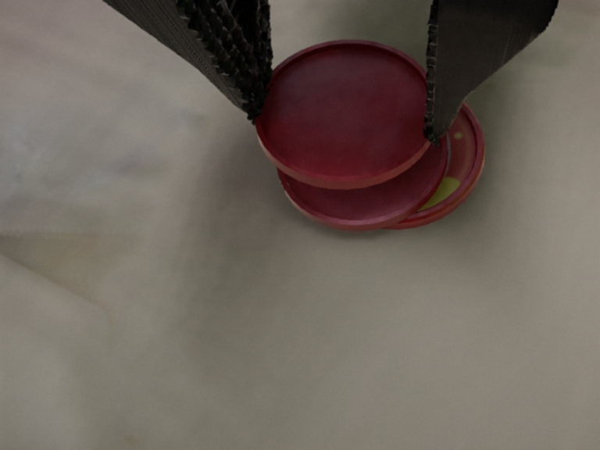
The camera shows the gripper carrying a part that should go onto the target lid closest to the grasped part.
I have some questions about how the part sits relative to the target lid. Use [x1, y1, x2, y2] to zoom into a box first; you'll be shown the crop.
[200, 0, 530, 330]
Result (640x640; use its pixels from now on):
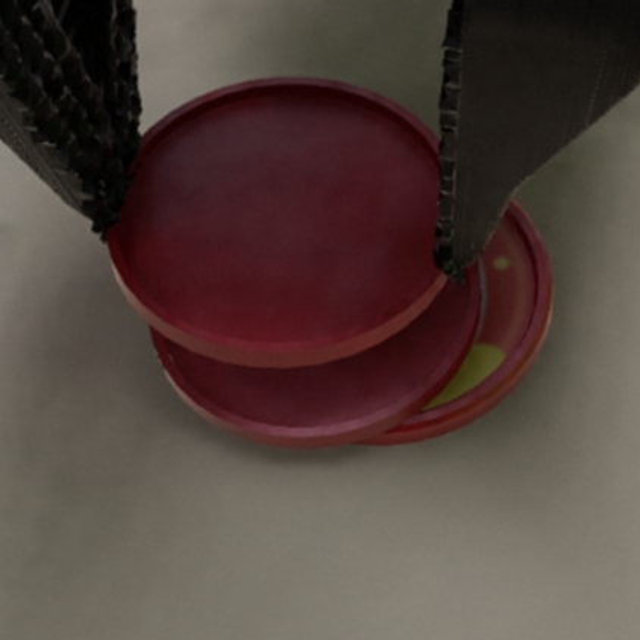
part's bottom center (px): [283, 226]
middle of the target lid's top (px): [311, 288]
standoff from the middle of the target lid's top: 15.3 mm
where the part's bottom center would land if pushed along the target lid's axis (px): [297, 285]
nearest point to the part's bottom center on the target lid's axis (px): [298, 229]
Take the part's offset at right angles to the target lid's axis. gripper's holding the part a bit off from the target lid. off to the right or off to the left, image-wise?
to the left
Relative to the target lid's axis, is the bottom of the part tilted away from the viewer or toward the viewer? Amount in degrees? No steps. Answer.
3° toward
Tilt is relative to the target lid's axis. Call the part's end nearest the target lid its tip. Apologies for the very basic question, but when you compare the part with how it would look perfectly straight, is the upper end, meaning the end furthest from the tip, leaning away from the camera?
Yes
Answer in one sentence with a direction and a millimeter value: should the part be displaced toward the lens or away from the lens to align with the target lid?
It should be displaced 1.1 mm toward the lens.
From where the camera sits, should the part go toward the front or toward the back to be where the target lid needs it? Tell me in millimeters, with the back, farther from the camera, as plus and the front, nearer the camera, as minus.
-1.1 mm
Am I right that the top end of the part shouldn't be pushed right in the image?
Yes
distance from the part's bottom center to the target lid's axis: 2.2 mm
